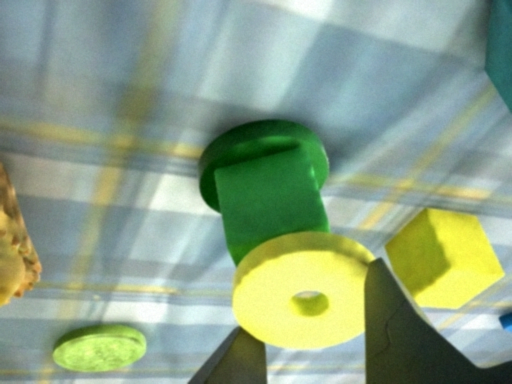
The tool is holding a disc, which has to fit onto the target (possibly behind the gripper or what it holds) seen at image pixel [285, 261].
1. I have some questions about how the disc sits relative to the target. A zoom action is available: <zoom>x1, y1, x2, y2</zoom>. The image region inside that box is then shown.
<zoom>160, 144, 400, 384</zoom>
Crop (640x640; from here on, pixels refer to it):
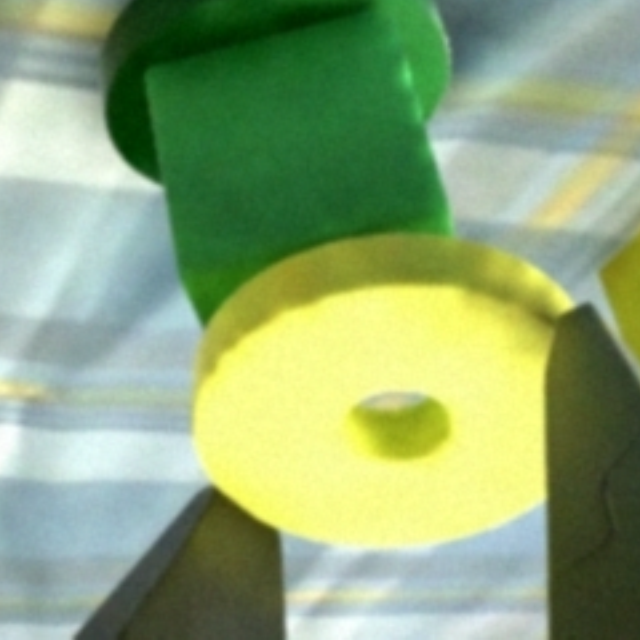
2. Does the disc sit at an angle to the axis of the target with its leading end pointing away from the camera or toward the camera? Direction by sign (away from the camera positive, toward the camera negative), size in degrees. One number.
+14.2
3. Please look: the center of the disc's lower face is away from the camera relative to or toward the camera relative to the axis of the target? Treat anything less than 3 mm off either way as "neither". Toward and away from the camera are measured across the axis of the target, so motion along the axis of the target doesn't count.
neither
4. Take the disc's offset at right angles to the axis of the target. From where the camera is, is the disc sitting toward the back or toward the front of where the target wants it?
back
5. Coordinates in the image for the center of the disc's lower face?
(390, 372)
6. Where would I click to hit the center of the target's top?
(334, 312)
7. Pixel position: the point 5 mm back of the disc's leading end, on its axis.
(394, 408)
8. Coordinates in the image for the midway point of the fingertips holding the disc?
(414, 414)
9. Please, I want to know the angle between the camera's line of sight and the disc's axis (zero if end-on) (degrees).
49.5
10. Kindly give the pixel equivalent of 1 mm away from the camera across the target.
4.3
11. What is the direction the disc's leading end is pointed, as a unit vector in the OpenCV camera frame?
[-0.02, -0.64, 0.77]
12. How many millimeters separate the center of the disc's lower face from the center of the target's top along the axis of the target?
8.1 mm
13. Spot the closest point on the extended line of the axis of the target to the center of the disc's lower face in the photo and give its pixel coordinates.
(349, 375)
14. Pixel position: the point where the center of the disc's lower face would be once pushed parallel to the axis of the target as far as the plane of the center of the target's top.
(374, 310)
